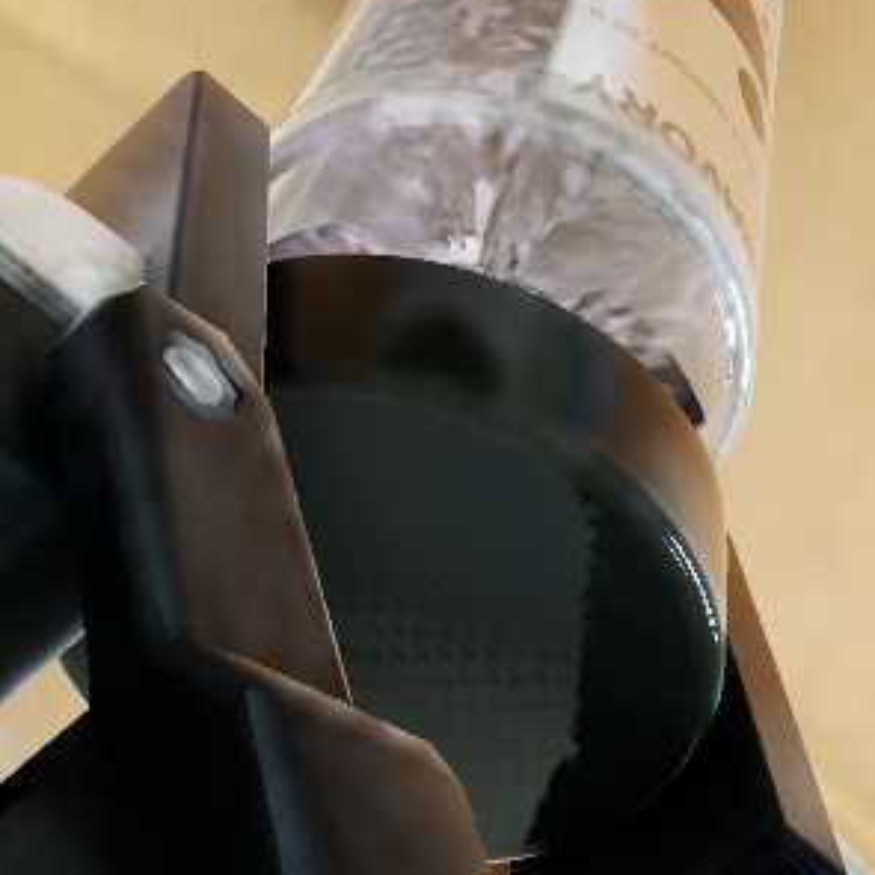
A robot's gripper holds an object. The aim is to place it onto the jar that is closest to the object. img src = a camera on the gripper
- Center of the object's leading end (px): (392, 517)
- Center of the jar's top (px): (462, 354)
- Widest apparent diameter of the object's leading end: 655 px
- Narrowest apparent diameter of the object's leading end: 471 px
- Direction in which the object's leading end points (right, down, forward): [0.21, -0.55, 0.81]
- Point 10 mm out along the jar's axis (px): (437, 430)
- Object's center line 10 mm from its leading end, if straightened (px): (359, 614)
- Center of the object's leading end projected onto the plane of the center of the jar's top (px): (442, 371)
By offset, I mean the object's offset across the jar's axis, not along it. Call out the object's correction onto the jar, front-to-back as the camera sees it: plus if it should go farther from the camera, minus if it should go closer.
-2.1 mm
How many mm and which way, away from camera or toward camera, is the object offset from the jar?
2.1 mm away from the camera.
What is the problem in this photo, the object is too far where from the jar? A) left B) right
A
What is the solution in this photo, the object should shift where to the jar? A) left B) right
B
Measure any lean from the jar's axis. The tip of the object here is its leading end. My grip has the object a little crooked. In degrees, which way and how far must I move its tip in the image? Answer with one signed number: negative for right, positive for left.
-4°
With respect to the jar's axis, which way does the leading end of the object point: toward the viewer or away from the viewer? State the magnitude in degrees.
Toward, 3°
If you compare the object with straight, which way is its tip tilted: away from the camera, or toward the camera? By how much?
Toward the camera, 3 degrees
